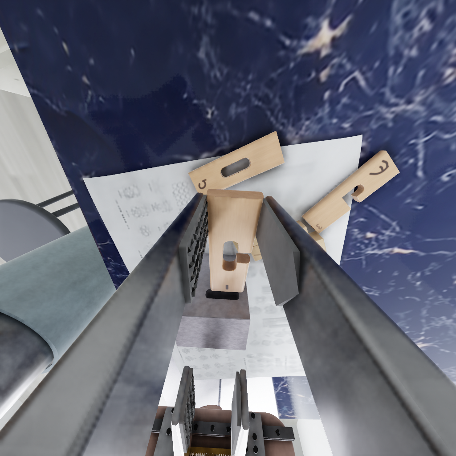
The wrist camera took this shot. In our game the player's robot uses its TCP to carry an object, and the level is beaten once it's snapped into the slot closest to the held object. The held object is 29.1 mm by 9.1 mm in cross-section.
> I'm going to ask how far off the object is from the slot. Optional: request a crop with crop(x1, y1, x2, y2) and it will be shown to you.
crop(150, 160, 340, 350)
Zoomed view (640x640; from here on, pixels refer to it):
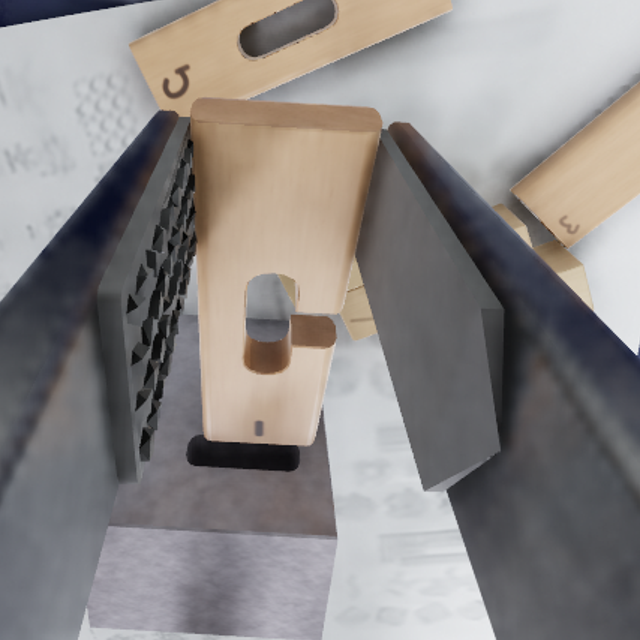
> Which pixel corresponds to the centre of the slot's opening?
[243, 452]
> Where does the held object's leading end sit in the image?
[259, 428]
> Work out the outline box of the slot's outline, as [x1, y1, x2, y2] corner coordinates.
[186, 434, 300, 471]
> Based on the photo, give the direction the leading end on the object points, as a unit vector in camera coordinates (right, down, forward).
[-0.05, 0.77, 0.63]
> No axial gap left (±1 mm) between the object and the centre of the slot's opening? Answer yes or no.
No
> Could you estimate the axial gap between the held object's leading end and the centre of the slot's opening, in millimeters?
11.2
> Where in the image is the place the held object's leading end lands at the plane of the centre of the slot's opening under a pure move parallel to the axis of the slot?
[257, 459]
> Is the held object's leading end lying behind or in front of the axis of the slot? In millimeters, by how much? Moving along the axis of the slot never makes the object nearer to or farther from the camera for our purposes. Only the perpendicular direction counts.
2.1 mm in front
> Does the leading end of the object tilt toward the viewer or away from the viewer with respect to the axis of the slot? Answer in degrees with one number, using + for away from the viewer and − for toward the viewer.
15
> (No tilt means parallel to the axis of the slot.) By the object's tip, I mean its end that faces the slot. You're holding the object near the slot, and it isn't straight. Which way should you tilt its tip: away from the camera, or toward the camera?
toward
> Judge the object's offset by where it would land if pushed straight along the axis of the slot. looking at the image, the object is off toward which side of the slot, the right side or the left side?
the right side
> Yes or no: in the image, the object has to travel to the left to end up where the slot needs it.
Yes
